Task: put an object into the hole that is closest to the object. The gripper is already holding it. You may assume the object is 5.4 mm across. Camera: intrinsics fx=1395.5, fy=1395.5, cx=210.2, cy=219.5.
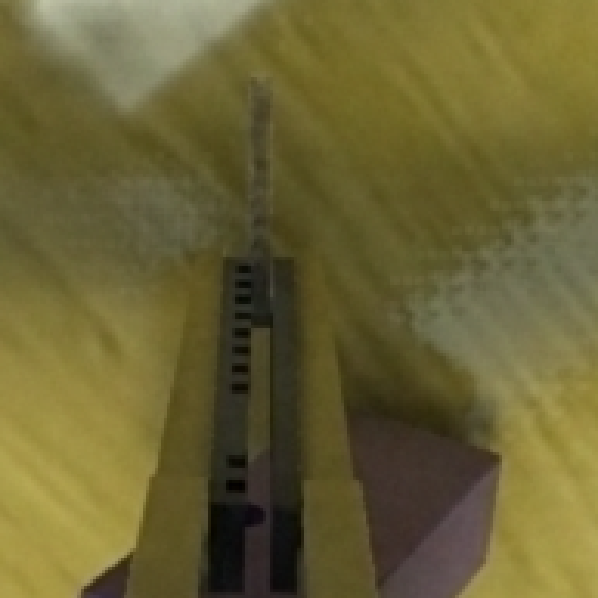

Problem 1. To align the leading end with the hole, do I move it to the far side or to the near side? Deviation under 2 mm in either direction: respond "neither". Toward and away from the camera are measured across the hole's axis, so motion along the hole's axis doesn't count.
Near side
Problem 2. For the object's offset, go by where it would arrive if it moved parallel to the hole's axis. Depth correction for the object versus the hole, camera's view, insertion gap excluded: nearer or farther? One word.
nearer
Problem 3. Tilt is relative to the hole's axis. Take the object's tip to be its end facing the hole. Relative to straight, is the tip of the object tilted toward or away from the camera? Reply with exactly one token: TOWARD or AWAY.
AWAY
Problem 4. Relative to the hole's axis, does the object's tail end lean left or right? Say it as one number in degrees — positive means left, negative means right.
4
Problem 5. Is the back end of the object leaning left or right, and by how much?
Left, 4°
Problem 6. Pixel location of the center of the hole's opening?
(244, 514)
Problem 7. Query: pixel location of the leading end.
(258, 322)
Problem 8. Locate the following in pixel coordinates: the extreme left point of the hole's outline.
(221, 512)
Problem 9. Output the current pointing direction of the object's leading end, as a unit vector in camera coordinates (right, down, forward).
[0.01, 0.90, 0.43]
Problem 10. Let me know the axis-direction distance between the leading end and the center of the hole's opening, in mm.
28
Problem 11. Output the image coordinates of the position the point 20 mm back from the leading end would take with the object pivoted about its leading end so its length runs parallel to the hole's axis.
(269, 185)
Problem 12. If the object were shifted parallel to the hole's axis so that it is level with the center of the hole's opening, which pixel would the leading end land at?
(243, 501)
